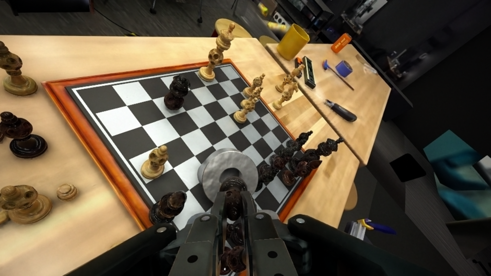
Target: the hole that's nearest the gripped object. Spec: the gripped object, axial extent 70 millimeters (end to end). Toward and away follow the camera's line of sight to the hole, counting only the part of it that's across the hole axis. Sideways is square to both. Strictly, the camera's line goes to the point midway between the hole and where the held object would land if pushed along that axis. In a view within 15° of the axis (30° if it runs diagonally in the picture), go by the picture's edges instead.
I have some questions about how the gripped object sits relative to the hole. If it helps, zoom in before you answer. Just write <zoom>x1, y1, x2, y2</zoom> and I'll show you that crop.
<zoom>160, 150, 270, 260</zoom>
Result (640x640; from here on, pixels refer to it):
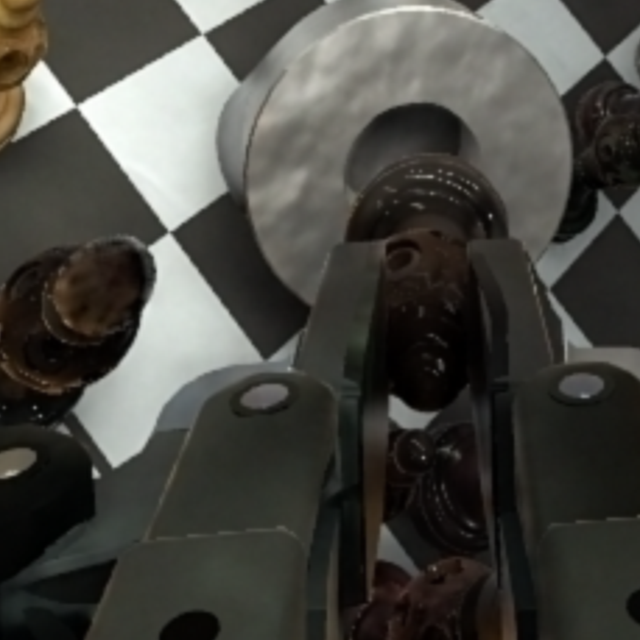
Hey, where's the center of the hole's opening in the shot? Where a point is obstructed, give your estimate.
(414, 171)
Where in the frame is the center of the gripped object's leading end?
(427, 233)
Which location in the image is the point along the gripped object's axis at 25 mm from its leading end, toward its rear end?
(428, 274)
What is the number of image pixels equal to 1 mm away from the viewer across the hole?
4.3
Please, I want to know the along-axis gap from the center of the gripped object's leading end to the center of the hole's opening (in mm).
48
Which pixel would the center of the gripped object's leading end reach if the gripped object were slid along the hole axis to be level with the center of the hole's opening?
(391, 160)
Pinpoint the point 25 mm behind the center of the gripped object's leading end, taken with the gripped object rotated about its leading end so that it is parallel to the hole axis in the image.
(455, 287)
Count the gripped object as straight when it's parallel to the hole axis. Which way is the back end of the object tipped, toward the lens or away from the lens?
Toward the lens
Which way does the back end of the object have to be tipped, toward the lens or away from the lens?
Away from the lens
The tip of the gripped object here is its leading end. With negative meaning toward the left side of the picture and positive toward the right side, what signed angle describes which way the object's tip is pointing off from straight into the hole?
+6°
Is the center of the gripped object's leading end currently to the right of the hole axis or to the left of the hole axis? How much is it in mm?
3 mm left
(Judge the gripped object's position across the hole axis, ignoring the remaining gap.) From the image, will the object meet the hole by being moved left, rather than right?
No
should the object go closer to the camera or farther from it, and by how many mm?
farther from the camera, 5 mm
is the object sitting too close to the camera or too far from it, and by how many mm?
too close to the camera, 5 mm
